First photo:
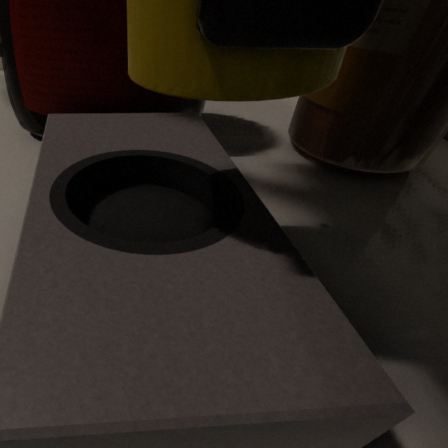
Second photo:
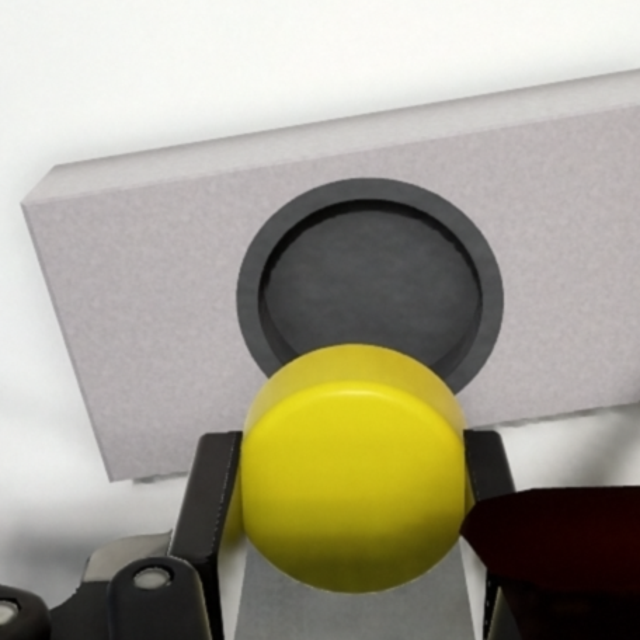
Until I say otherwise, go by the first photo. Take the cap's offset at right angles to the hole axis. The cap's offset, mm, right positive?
14.1 mm
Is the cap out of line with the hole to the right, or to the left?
right
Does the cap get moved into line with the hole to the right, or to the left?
left
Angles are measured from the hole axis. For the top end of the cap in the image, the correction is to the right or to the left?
right
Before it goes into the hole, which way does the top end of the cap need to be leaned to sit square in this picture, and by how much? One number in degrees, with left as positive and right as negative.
-3.6°
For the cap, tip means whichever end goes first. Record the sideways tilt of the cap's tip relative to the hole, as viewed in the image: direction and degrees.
Right, 3.6°
